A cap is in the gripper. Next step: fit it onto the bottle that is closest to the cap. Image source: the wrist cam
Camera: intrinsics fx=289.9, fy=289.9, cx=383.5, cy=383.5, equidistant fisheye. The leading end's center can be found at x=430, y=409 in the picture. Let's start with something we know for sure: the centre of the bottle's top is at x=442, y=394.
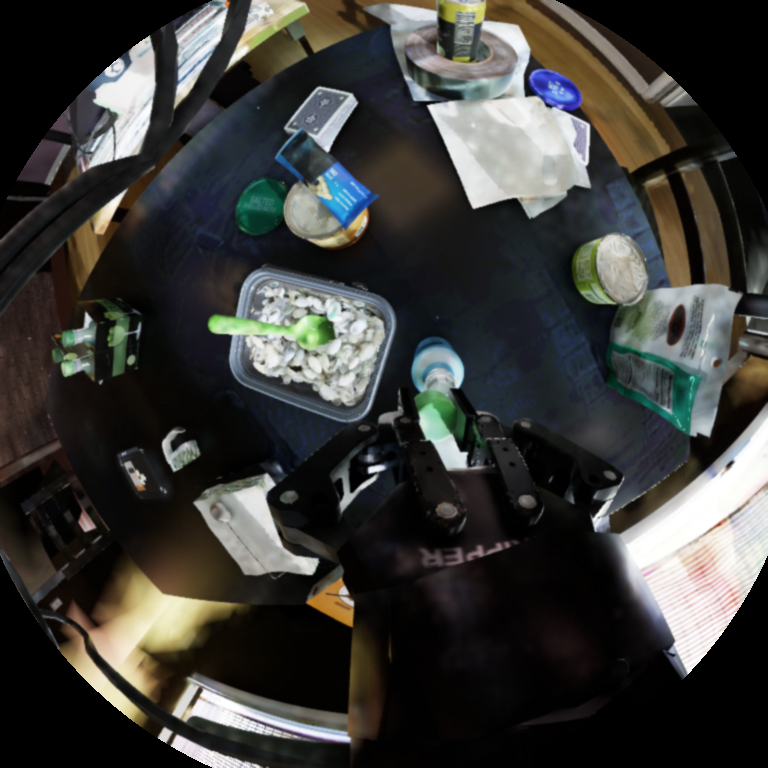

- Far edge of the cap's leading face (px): x=432, y=428
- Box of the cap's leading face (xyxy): [409, 389, 450, 428]
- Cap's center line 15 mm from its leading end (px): x=435, y=419
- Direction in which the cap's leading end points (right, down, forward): [-0.03, -0.27, 0.96]
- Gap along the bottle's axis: 29 mm
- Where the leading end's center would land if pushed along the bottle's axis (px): x=429, y=395
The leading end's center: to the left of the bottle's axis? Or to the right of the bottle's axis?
Left
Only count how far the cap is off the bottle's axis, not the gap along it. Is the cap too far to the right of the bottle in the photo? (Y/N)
N
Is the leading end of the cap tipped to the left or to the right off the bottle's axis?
Left
